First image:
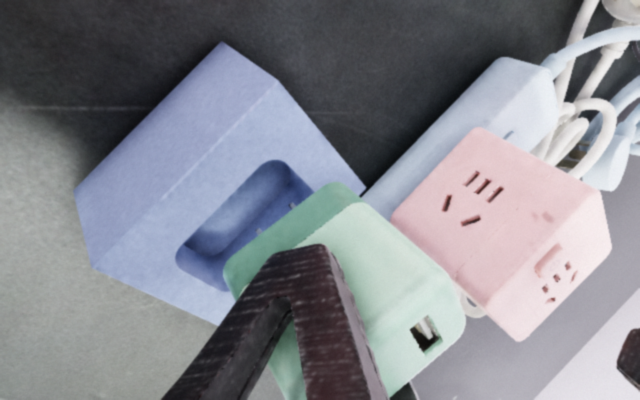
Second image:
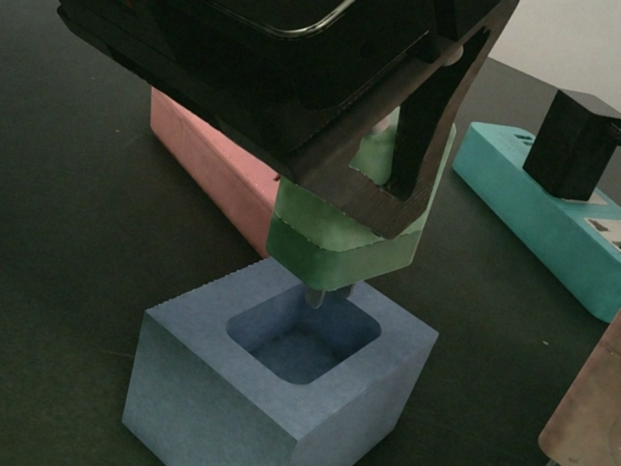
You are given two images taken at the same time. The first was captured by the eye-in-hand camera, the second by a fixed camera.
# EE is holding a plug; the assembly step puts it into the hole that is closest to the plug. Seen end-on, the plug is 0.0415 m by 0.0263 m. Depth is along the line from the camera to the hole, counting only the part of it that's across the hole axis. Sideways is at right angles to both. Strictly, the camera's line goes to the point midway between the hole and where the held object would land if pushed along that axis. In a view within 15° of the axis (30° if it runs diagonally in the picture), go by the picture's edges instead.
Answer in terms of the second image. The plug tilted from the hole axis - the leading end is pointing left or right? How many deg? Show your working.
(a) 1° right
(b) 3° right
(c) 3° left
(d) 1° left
Leading end at x=327, y=300
50 mm back along its center line: x=370, y=147
If it were straight, that would be at x=381, y=152
The difference has a component of 11.5 px left
At about 3.8 px/mm, that's 11.5 / 3.8 = 3.0 mm
Its back end leans asin(3.0 / 50) = 3° that way, so its leading end points right
Answer: b

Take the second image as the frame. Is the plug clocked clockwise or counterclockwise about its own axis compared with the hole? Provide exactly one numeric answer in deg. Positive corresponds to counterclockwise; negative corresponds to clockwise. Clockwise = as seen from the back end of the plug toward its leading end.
-10

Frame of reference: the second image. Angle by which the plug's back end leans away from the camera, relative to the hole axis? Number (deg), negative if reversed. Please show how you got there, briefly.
If it were straight, the plug would be seen about 56° from end-on
It's seen about 57° from end-on
Its back end leans 57 - 56 = 1° away from the camera, so its leading end points towards the camera
Answer: 1

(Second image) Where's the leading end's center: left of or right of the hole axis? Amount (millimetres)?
right, 2.8 mm

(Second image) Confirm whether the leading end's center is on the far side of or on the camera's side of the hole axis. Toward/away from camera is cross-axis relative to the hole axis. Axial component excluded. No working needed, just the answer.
far side

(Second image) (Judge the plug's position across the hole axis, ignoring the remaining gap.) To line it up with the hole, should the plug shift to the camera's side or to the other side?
the camera's side

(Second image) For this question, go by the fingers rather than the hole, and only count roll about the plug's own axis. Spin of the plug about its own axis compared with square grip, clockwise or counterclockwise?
clockwise
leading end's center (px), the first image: x=276, y=219
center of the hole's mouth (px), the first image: x=251, y=229
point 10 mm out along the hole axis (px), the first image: x=264, y=247
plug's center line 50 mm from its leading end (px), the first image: x=363, y=329
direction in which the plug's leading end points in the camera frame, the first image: [-0.47, -0.47, 0.75]
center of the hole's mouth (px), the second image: x=306, y=327
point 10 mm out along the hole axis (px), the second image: x=316, y=301
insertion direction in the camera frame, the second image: [-0.27, 0.82, 0.50]
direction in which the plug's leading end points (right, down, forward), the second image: [-0.22, 0.85, 0.47]
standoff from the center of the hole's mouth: 6.0 mm
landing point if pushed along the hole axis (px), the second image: x=321, y=316
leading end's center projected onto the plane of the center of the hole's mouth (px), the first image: x=268, y=209
